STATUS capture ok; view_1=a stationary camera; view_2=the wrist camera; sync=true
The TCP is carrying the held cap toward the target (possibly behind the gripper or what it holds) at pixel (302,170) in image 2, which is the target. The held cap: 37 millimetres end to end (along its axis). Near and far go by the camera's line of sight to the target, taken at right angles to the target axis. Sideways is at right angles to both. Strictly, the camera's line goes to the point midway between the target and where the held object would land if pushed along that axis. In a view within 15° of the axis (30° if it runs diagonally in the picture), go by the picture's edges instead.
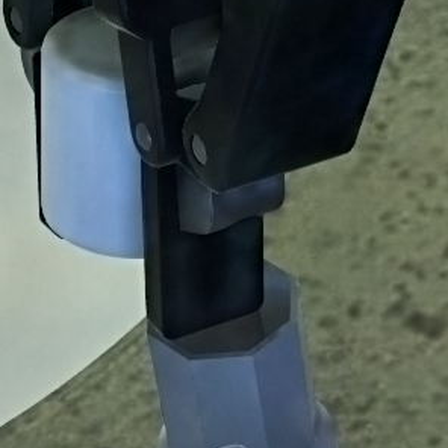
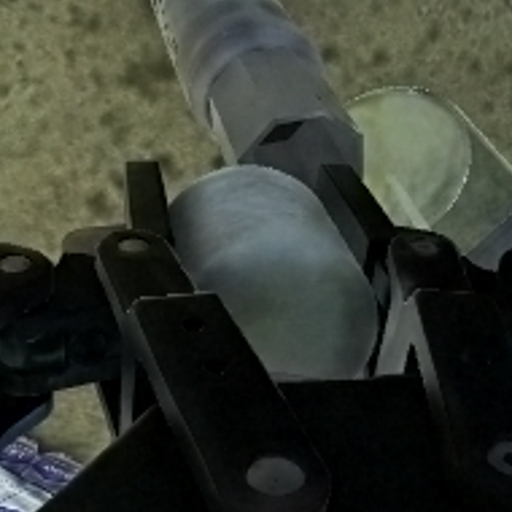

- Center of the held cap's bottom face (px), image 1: (135, 214)
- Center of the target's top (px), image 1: (222, 305)
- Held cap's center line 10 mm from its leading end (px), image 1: (135, 167)
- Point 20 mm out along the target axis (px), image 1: (209, 225)
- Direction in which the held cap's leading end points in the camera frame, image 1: [-0.06, 0.85, 0.52]
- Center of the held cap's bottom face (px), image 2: (242, 242)
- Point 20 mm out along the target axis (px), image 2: (330, 225)
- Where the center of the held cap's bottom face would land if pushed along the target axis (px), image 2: (227, 198)
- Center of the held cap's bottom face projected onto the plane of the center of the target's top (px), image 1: (147, 276)
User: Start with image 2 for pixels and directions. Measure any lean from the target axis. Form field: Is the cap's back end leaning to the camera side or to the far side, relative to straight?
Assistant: The back end leans 13° to the camera side.
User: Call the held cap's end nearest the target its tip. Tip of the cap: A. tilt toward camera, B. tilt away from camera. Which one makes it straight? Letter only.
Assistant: A
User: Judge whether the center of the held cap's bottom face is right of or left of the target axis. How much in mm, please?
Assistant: 17.4 mm left
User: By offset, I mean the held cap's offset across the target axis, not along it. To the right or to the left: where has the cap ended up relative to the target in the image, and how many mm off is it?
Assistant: To the left, 17.4 mm
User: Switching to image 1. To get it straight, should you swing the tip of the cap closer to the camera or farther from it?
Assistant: farther
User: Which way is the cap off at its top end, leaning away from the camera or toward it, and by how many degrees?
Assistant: Away from the camera, 10°
